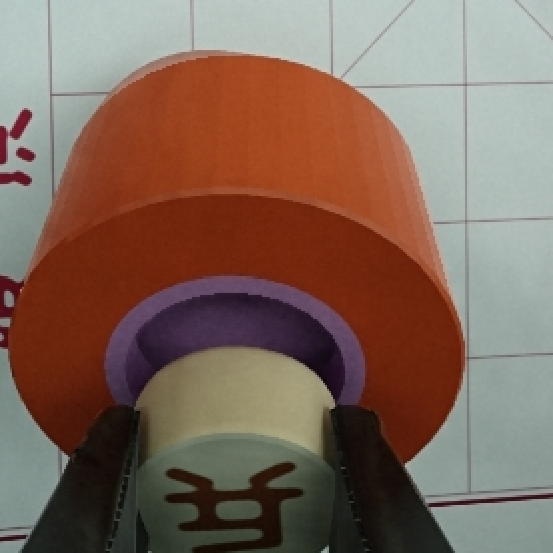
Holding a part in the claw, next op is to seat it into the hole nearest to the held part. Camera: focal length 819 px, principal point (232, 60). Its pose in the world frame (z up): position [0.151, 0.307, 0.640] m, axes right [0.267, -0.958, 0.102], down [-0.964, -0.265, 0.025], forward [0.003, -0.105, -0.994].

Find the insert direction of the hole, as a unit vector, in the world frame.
[0.46, 0.00, -0.89]

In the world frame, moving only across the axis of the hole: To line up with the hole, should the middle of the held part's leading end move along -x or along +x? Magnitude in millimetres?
2.1 mm +x

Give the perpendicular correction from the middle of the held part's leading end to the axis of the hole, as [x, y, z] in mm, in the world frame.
[2.1, 1.0, 1.1]

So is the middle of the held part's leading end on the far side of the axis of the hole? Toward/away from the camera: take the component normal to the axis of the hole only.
yes
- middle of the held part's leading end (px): (235, 415)
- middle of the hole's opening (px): (234, 374)
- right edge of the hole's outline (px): (344, 379)
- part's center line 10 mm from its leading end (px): (235, 490)
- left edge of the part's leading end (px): (134, 413)
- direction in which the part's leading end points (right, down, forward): [0.00, -0.45, 0.89]
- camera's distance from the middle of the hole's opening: 11.0 cm
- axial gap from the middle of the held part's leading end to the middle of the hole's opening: 4.0 mm
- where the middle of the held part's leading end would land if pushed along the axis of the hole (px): (236, 388)
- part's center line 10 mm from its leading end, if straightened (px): (233, 491)
